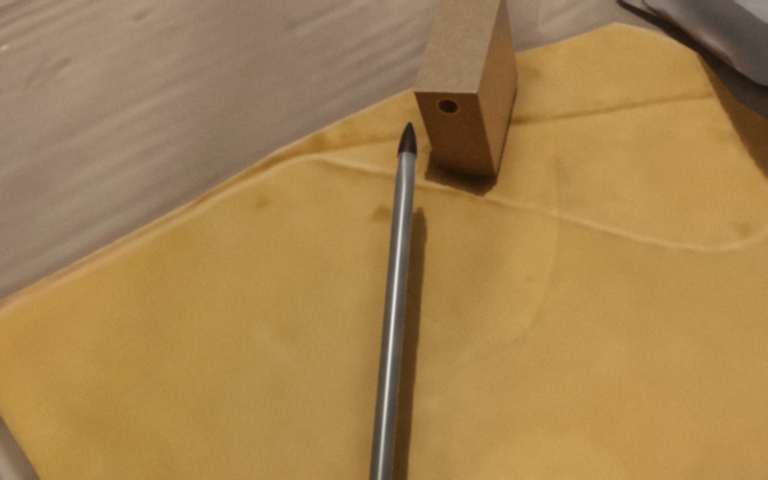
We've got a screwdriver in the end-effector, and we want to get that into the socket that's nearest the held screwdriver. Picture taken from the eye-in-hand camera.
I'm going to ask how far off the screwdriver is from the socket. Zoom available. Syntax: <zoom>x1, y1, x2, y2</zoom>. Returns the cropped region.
<zoom>330, 30, 510, 210</zoom>
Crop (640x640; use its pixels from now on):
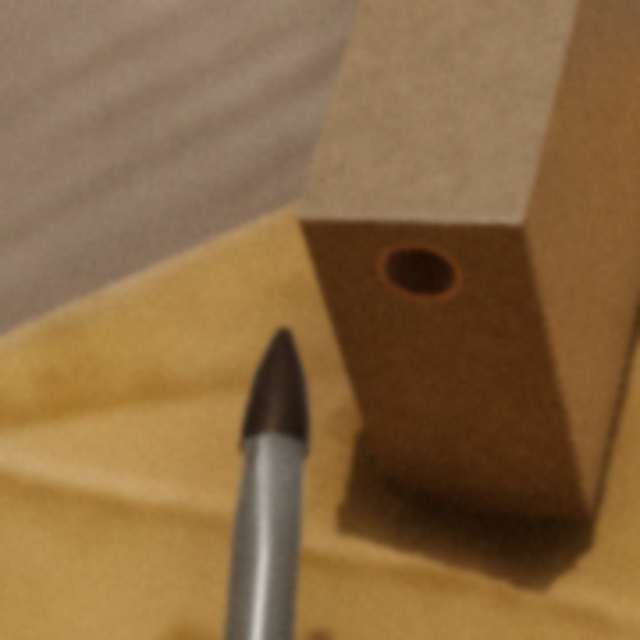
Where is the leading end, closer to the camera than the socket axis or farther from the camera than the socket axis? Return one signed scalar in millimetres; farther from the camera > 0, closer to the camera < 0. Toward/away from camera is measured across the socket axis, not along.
-1.0
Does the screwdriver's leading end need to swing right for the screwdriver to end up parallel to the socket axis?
yes
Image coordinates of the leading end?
[283, 332]
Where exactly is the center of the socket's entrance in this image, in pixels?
[419, 272]
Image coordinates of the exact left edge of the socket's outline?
[383, 261]
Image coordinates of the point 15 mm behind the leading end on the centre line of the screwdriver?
[269, 510]
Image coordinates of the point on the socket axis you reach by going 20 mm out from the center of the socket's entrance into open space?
[362, 484]
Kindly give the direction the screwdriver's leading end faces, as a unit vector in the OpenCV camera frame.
[0.08, -0.91, 0.40]
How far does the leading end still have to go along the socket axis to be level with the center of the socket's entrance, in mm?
9.6 mm
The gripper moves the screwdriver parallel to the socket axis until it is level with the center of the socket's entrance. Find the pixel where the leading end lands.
[312, 233]
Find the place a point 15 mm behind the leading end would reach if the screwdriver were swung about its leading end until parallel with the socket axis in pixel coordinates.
[235, 495]
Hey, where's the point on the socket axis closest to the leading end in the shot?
[392, 371]
